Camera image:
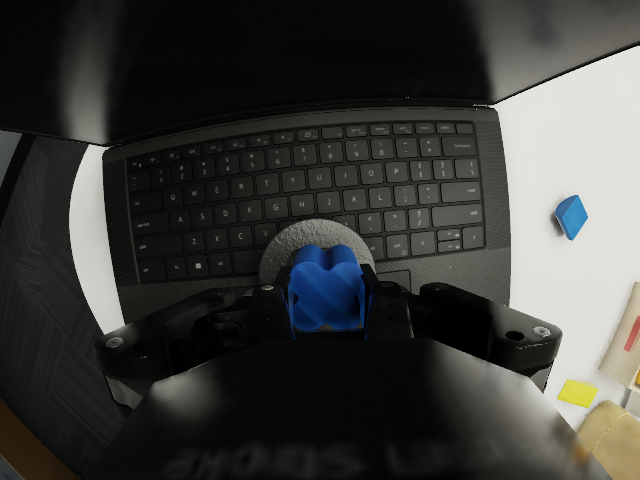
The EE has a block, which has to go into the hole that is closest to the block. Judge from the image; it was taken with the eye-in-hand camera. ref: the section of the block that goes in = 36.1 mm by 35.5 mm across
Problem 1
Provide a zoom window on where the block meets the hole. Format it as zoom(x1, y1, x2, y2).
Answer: zoom(230, 200, 360, 330)
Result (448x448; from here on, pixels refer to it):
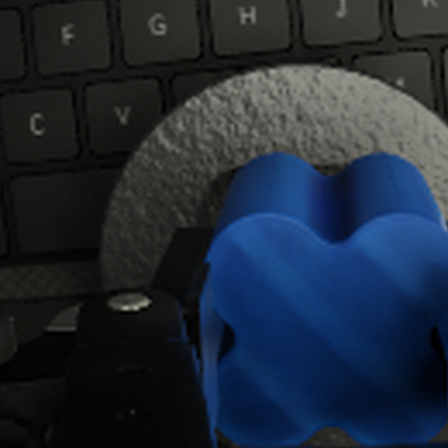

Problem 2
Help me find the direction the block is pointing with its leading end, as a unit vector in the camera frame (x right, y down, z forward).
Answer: [0.00, -0.18, 0.98]

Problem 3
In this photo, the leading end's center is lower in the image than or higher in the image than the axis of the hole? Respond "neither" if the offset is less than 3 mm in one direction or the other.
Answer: Higher

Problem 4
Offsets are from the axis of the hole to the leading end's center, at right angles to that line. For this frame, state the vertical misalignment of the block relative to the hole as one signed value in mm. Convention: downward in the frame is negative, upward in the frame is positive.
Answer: +6.7 mm

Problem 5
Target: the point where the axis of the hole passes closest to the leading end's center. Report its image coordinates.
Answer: (303, 289)

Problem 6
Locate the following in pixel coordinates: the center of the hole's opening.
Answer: (302, 269)

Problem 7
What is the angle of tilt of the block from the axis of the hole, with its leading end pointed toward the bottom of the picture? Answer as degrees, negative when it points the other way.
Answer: -5

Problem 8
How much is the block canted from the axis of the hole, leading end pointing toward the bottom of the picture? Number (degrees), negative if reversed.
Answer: -5

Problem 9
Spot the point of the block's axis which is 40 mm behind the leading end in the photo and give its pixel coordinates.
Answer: (333, 334)

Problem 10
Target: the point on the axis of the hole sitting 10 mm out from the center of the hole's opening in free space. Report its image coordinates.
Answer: (302, 281)

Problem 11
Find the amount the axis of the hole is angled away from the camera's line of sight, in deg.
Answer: 13°

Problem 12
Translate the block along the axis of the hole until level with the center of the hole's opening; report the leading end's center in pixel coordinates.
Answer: (325, 235)

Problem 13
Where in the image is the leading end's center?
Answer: (328, 252)
